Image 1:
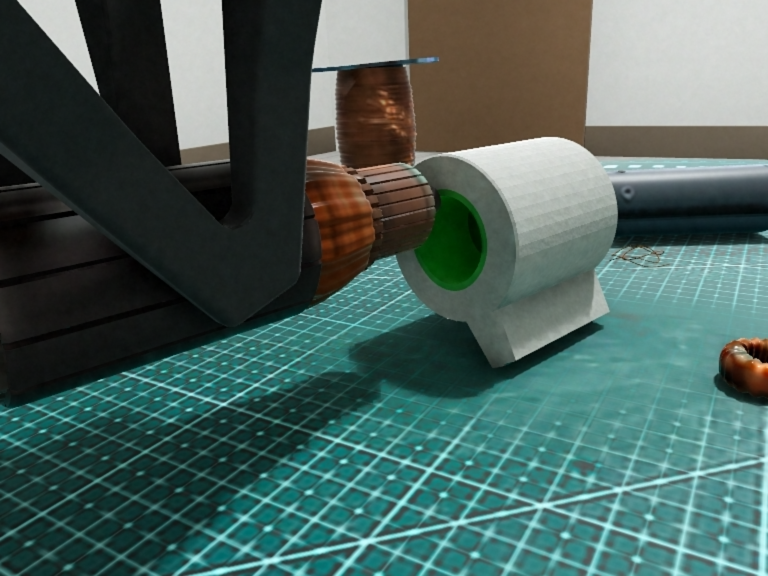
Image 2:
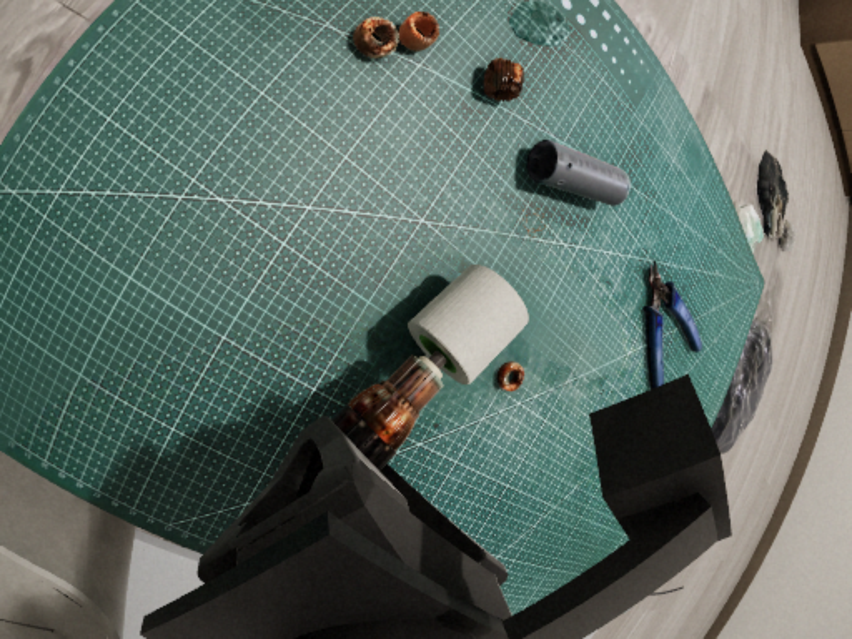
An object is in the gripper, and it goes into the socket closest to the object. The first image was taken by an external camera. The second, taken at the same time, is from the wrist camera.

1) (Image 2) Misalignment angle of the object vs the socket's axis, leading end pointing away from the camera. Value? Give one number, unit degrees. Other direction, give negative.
-1

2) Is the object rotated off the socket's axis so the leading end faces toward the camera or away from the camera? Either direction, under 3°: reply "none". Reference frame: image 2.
none

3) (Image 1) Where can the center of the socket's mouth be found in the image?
[447, 241]

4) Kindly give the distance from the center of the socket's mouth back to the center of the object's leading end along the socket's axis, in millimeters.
1.5 mm

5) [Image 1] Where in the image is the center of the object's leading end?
[431, 199]

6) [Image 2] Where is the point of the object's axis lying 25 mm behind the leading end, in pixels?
[401, 397]

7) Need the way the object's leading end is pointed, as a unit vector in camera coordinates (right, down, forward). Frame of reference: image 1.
[0.72, -0.25, 0.64]

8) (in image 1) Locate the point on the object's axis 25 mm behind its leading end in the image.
[348, 219]

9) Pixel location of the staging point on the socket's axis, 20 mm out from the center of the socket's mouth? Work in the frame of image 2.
[406, 384]

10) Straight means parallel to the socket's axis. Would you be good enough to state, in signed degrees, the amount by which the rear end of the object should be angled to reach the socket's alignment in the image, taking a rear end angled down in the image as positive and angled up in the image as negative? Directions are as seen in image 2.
-2°

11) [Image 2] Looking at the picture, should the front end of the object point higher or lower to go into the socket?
lower

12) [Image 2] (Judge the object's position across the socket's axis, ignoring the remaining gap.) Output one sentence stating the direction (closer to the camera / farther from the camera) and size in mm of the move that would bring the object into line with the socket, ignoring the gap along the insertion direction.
Move it 9.9 mm farther from the camera.

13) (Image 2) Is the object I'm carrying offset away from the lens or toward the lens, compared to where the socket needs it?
It's offset toward the lens.

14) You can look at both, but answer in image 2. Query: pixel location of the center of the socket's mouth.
[437, 354]

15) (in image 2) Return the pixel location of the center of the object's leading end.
[441, 355]

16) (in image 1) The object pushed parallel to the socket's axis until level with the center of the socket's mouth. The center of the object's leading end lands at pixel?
[435, 198]

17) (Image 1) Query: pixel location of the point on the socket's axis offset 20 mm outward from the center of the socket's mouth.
[383, 259]

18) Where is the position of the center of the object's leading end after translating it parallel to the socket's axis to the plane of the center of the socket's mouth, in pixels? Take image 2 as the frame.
[443, 353]

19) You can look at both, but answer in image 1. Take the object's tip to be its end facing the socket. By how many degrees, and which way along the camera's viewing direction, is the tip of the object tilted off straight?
2° away from the camera
